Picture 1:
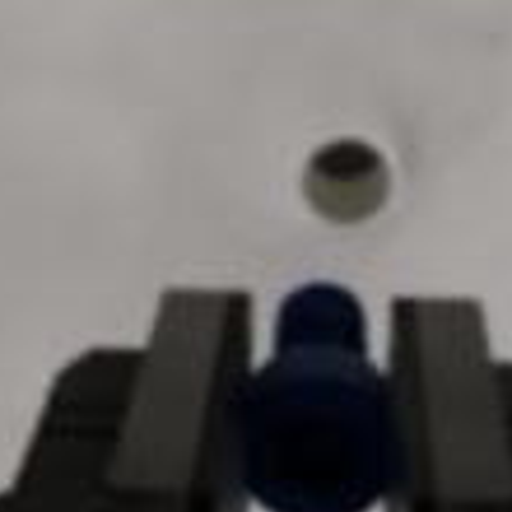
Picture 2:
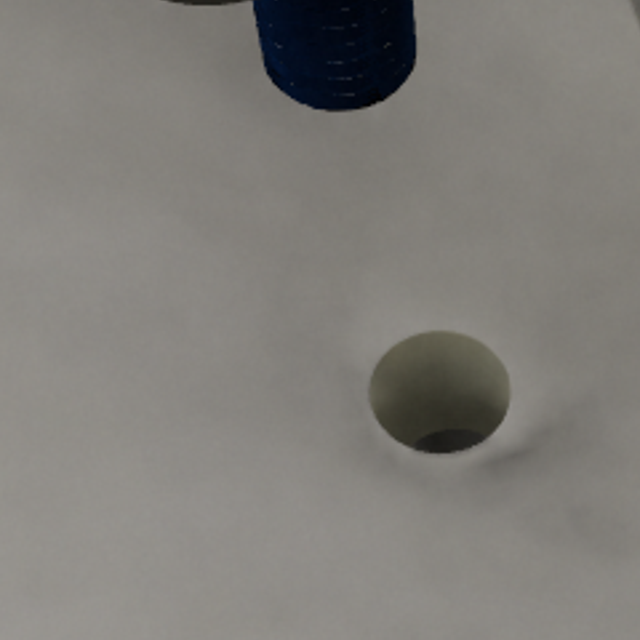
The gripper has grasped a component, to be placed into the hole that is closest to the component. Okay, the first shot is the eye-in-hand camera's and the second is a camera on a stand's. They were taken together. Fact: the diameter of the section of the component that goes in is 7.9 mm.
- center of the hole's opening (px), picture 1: [346, 182]
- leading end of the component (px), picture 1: [320, 321]
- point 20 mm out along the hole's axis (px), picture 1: [349, 253]
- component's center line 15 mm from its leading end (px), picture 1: [319, 388]
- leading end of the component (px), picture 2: [340, 51]
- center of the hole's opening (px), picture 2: [440, 390]
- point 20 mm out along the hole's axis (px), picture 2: [411, 216]
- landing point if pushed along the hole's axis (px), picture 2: [401, 364]
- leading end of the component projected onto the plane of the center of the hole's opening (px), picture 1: [320, 199]
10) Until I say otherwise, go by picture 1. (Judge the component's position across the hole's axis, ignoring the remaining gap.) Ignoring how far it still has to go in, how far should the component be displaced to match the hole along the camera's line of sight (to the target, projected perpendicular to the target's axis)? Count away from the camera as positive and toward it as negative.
-1.8 mm
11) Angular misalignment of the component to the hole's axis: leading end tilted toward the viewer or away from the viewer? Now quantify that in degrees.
2 deg away
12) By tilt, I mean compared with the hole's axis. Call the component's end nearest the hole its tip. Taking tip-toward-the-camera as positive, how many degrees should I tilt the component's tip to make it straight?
2 degrees
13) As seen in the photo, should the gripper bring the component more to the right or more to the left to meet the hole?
It should bring it more to the right.
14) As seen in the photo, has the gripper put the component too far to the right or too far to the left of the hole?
It has put it too far to the left.
